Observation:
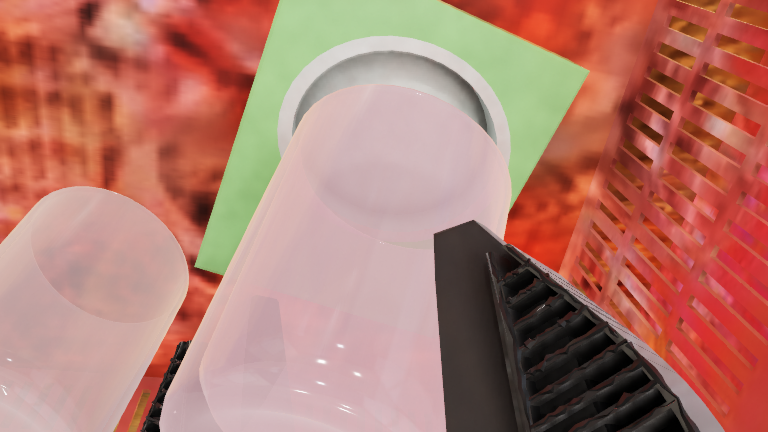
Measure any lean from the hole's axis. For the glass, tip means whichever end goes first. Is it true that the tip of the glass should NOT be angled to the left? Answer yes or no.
no
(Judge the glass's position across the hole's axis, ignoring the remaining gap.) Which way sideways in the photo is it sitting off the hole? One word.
left
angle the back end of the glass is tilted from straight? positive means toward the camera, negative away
-10.0°
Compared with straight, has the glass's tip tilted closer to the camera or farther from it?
Closer to the camera.
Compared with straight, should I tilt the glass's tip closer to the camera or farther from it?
Farther from the camera.
